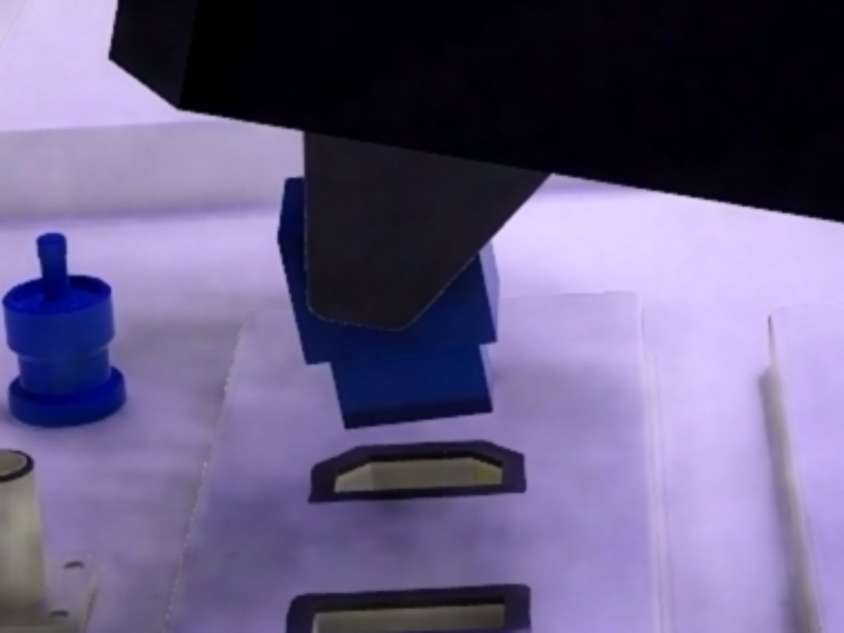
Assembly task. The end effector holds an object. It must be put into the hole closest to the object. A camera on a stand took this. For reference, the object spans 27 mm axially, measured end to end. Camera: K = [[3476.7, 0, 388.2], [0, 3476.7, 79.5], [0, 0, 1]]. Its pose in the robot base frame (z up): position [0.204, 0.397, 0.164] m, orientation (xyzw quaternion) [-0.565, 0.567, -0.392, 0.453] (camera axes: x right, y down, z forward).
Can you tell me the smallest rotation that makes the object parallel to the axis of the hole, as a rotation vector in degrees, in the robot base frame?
[5, 14, 0]
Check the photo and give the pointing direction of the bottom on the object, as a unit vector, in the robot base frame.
[0.24, -0.09, -0.97]
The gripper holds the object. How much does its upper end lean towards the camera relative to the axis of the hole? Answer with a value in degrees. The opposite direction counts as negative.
+13.4
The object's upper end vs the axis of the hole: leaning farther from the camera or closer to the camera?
closer
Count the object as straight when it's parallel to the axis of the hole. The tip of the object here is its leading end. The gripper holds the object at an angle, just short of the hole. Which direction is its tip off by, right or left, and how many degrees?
Right, 6.4 degrees
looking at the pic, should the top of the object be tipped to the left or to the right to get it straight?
right
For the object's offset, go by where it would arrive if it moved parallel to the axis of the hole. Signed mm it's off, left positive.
-0.7 mm
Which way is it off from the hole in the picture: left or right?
Right
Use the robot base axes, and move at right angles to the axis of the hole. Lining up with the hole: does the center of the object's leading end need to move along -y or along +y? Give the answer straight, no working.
+y
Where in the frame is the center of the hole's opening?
(418, 470)
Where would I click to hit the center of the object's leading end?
(420, 399)
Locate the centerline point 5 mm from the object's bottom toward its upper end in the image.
(412, 362)
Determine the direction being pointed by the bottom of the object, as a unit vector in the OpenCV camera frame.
[0.18, 0.85, 0.49]
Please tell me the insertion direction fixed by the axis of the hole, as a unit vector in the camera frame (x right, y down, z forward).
[0.07, 0.96, 0.28]
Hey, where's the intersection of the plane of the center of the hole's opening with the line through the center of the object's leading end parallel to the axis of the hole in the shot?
(425, 469)
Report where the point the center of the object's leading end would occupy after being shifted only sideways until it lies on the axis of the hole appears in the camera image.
(413, 400)
